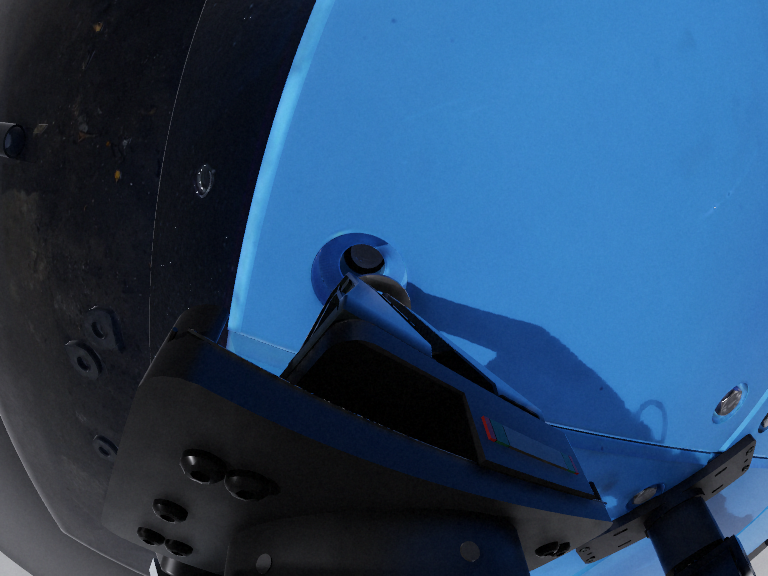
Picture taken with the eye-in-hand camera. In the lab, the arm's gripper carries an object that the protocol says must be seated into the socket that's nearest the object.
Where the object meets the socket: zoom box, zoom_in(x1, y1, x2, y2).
zoom_in(260, 200, 450, 390)
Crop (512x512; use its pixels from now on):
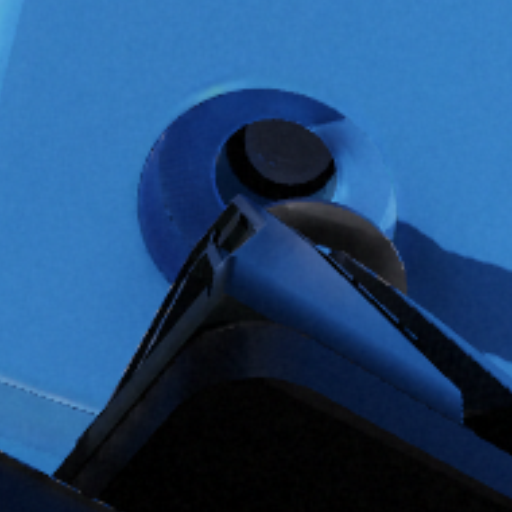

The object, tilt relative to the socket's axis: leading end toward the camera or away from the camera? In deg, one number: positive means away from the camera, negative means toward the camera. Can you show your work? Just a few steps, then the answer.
Leading end at (305, 291)
10 mm back along its center line: (304, 322)
If it were straight, that would be at (300, 325)
The difference has a component of 2.9 px toward the camera
At about 6.2 px/mm, that's 2.9 / 6.2 = 0.5 mm
Its tail end leans asin(0.5 / 10) = 3° that way, so its leading end points away from the camera
Answer: +3

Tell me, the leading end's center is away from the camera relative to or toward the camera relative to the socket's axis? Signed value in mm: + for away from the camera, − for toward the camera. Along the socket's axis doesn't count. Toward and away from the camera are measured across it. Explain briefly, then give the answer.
Leading end at (305, 291), socket at (265, 214)
Gap along the axis ≈ 9.5 mm
Pushed straight in, it lands at (309, 263)
Its miss has a component of 39.4 px away from the camera
Scale that way ≈ 5.82 px/mm
Offset = 39.4 / 5.82 = 6.8 mm
Answer: +6.8
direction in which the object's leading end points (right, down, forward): [-0.01, -0.38, 0.92]
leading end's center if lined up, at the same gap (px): (258, 240)
